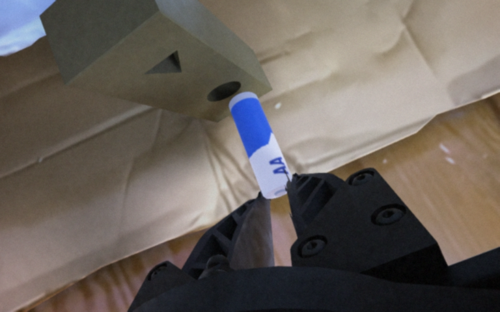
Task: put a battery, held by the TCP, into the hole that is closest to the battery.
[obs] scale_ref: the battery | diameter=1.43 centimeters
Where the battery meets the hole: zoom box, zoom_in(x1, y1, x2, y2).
zoom_in(160, 60, 310, 210)
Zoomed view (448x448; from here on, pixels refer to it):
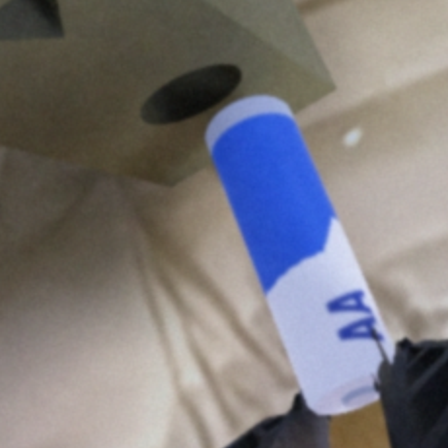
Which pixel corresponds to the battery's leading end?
x=246, y=122
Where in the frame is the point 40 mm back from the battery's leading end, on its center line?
x=335, y=338
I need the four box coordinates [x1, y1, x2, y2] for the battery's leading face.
[203, 91, 288, 150]
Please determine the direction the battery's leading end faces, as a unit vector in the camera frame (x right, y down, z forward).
[-0.33, -0.85, 0.42]
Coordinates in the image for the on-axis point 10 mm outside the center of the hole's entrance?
x=216, y=149
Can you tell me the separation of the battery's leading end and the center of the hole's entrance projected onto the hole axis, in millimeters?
8.0 mm
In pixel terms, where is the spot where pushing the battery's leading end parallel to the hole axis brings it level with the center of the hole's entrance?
x=226, y=79
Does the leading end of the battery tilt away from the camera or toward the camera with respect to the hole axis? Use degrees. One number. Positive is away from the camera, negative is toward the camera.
15
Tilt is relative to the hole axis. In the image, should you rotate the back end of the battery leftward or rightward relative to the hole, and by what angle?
Rightward, 3°
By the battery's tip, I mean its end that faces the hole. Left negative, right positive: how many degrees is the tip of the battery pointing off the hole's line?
3°
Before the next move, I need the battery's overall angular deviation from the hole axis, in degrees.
15°
